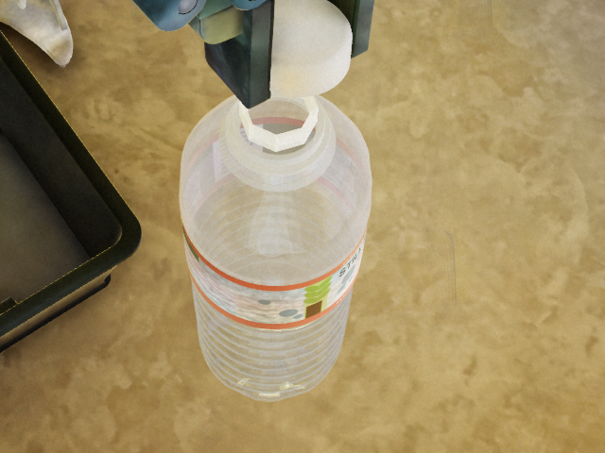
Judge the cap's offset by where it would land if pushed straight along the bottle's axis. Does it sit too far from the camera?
No.

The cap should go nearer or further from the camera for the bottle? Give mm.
Further, 4.4 mm.

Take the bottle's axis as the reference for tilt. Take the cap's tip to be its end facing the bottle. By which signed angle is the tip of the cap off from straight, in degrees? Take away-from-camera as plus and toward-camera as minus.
-7°

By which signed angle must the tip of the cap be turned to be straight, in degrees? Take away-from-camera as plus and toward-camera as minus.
+7°

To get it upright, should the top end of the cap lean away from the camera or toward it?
toward

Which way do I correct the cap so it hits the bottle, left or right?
left

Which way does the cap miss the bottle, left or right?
right

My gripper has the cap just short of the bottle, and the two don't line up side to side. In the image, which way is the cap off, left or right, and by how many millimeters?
Right, 4.5 mm
